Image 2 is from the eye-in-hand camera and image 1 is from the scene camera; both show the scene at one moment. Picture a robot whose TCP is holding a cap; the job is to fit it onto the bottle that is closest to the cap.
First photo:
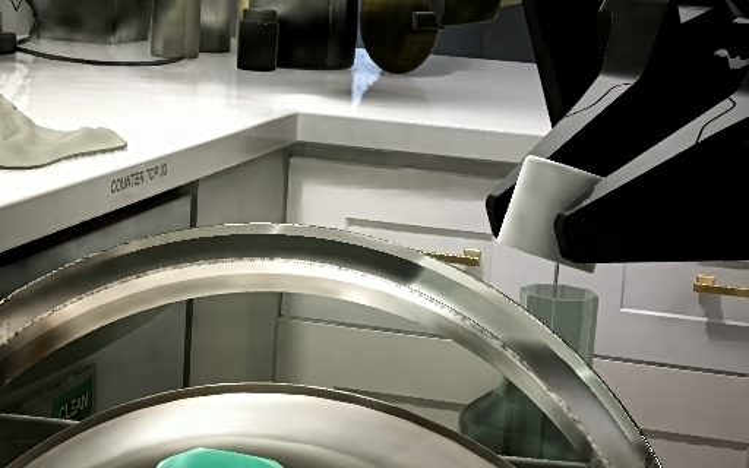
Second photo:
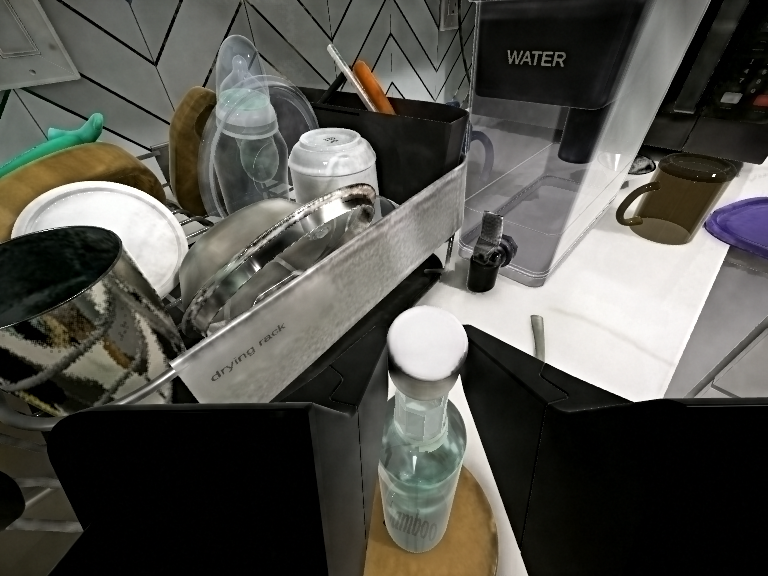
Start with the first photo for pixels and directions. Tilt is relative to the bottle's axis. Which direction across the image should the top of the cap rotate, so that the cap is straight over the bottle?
Left

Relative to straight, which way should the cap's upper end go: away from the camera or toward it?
Its upper end should go toward the camera.

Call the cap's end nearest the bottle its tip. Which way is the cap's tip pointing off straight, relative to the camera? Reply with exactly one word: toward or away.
toward

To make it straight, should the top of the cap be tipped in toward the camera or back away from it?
It should be tipped 10 degrees in toward the camera.

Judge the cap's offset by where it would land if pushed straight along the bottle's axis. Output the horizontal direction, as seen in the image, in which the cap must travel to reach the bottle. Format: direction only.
right

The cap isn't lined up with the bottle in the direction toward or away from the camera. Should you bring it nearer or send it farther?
Farther

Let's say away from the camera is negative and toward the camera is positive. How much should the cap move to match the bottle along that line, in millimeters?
-2.4 mm

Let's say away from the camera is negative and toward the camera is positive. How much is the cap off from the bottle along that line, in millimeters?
+2.4 mm
